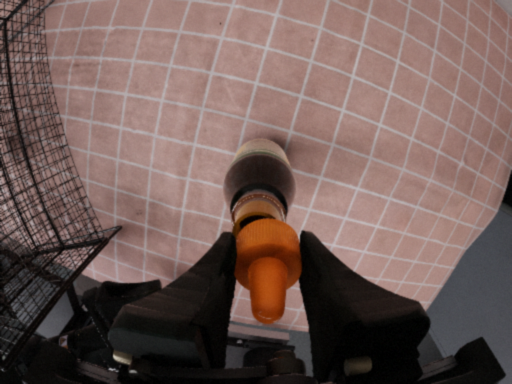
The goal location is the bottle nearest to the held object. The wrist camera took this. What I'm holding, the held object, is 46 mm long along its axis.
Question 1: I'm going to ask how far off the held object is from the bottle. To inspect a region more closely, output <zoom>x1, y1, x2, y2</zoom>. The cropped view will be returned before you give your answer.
<zoom>150, 170, 350, 370</zoom>
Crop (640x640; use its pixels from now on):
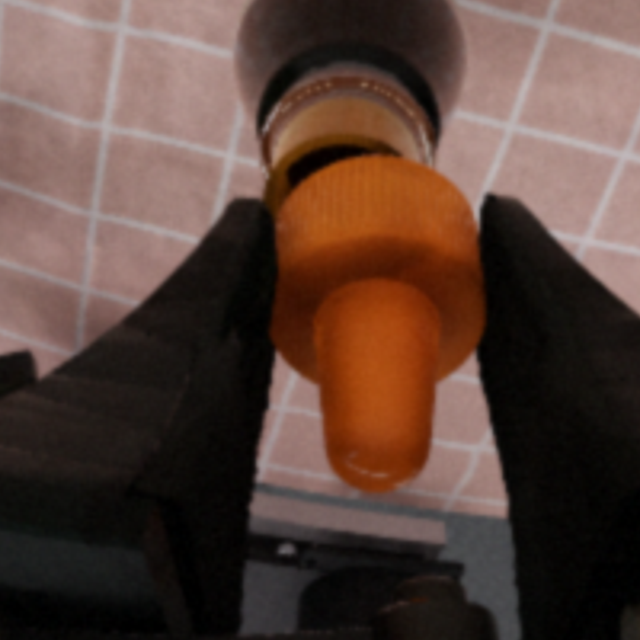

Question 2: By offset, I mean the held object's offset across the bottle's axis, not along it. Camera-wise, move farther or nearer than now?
Nearer

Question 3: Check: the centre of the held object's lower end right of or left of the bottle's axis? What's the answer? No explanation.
Right

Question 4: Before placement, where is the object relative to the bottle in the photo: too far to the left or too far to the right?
It's too far to the right.

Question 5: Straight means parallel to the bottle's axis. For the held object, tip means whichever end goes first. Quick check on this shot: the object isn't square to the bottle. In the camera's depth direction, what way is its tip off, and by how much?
Toward the camera, 3°

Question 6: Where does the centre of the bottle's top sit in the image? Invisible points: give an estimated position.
x=343, y=207

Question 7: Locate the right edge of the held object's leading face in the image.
x=477, y=241

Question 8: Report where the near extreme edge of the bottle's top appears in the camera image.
x=343, y=132

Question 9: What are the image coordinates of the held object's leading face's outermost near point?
x=378, y=153

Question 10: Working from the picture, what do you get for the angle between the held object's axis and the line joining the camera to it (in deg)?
35 degrees

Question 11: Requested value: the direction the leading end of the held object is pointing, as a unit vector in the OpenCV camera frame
[0.02, -0.38, 0.92]

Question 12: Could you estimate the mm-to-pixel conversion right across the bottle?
6.5

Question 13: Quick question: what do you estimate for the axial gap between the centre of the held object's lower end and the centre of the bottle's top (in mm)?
3.3 mm

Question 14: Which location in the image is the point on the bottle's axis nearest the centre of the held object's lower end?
x=343, y=218

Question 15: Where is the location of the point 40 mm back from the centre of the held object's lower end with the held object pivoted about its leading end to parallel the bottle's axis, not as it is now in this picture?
x=379, y=430

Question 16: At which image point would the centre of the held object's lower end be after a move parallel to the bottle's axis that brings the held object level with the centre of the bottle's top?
x=375, y=231

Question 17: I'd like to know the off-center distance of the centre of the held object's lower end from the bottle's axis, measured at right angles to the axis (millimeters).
6.6 mm
